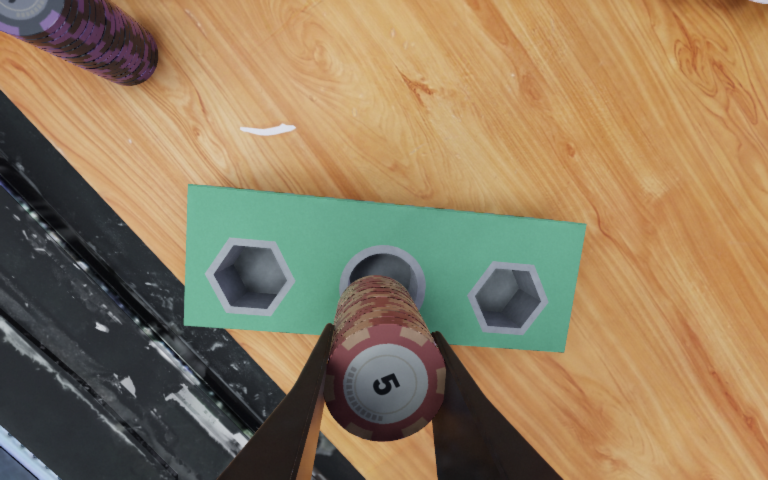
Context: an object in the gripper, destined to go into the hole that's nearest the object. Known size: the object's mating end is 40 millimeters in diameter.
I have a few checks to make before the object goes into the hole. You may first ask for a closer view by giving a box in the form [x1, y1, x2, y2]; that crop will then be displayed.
[210, 200, 430, 420]
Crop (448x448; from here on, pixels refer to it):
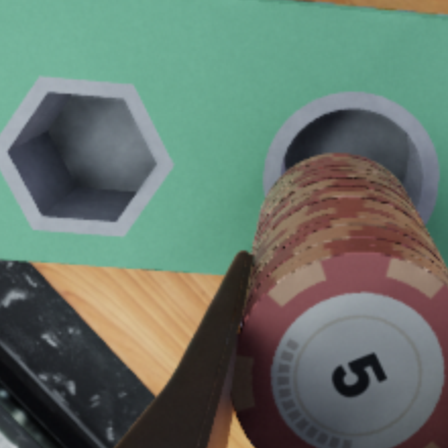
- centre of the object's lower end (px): [337, 230]
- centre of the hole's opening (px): [351, 180]
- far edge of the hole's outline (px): [361, 248]
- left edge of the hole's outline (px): [279, 191]
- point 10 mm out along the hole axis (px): [354, 190]
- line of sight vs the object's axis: 19.5 degrees
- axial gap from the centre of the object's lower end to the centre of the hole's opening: 22 mm
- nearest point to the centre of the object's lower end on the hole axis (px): [356, 204]
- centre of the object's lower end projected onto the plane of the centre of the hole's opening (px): [334, 202]
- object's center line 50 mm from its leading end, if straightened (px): [346, 326]

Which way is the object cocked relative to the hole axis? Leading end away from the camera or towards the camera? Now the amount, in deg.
away, 0.1 degrees

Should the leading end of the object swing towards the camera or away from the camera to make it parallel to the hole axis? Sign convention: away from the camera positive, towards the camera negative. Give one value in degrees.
-0.1

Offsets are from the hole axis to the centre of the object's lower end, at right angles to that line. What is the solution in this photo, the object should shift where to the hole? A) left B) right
B

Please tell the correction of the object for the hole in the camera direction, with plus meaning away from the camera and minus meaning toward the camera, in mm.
-6 mm

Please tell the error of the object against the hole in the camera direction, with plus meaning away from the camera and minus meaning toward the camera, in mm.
+6 mm
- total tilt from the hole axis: 1.0 degrees
